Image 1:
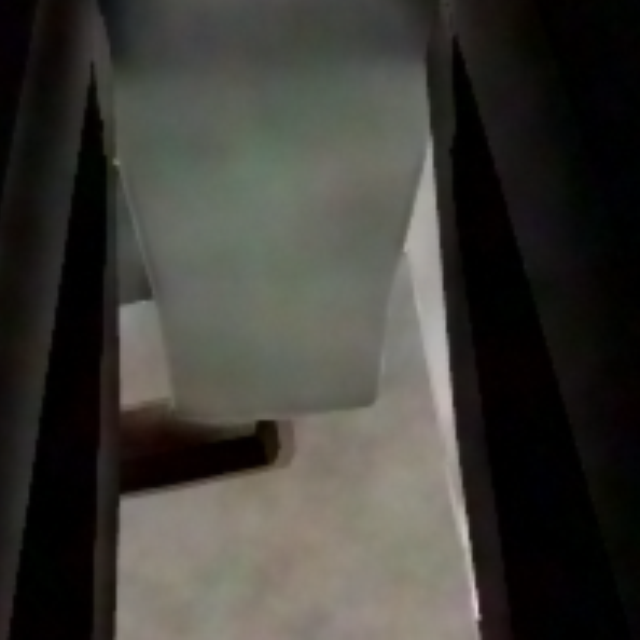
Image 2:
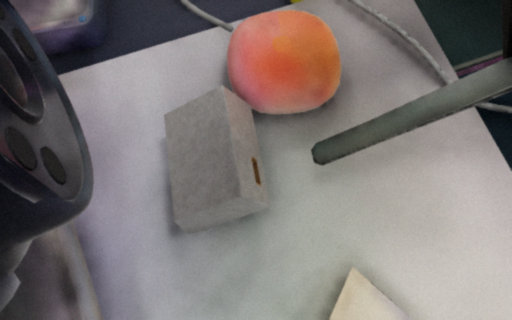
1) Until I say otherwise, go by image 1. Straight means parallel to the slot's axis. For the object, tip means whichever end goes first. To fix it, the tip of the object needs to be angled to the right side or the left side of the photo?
It needs to be angled to the left side.
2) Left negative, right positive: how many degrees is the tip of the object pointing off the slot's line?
1.7°
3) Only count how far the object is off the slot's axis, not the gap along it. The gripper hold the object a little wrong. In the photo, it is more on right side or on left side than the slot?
Right side
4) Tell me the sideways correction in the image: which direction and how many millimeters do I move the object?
Left, 5 mm
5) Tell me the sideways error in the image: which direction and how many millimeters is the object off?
Right, 5 mm
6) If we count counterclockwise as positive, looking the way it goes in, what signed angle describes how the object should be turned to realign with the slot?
7.4°
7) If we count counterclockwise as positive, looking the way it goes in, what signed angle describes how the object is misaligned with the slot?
-7.4°
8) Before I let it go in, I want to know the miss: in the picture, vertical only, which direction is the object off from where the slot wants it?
Down
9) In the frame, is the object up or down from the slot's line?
It's down from the line in the frame.
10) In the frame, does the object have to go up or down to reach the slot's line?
It has to go up in the frame.
